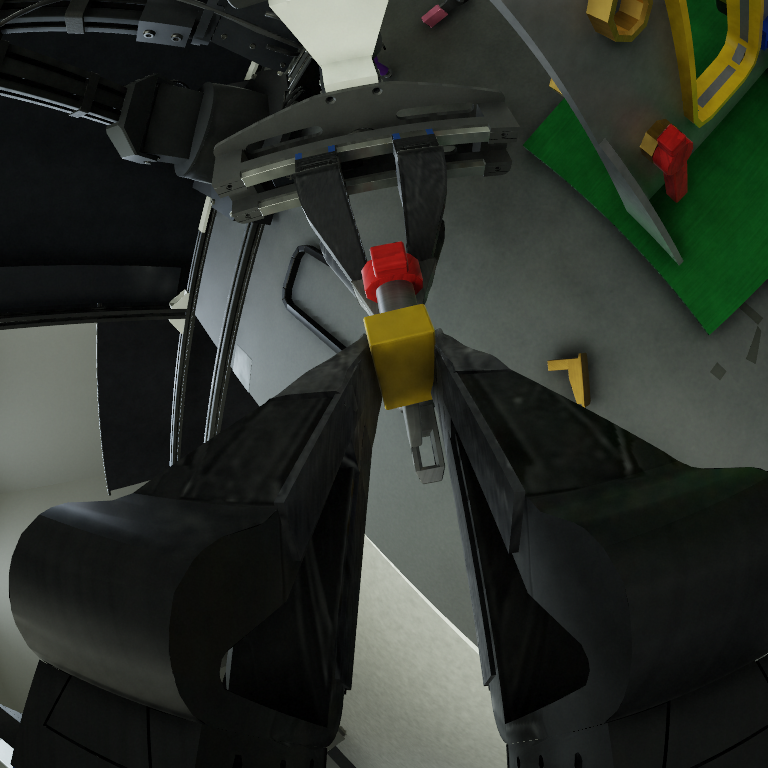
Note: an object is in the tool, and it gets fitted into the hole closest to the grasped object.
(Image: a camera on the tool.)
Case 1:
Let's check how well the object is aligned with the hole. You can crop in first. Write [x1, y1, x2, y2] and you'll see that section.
[330, 390, 460, 520]
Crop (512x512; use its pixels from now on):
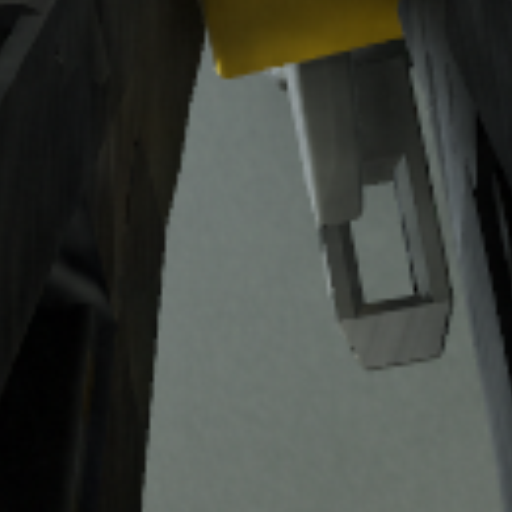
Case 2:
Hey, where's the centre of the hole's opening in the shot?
(380, 235)
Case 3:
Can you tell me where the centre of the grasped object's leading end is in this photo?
(336, 201)
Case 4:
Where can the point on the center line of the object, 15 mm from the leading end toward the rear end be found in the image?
(321, 96)
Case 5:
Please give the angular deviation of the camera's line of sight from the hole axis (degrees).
5
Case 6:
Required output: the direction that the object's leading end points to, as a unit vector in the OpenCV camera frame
[0.13, 0.57, 0.81]
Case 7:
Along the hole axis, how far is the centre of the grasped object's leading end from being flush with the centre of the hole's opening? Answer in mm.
Hard to tell from nearly end-on: about 0 to 10 mm. A side view would help.
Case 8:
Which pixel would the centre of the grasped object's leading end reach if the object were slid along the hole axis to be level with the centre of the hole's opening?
(337, 206)
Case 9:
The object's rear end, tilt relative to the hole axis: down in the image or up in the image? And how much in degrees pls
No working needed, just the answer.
20 deg up
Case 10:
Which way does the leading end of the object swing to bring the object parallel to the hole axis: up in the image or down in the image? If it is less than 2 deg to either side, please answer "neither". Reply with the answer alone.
Up
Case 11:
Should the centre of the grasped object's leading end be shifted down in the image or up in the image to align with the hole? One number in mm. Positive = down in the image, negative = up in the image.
2.2
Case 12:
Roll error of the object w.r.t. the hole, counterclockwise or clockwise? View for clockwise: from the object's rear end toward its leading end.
Counterclockwise
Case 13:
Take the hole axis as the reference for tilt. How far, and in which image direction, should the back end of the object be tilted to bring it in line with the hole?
2° to the right
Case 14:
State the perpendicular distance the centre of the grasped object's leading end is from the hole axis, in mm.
3.9
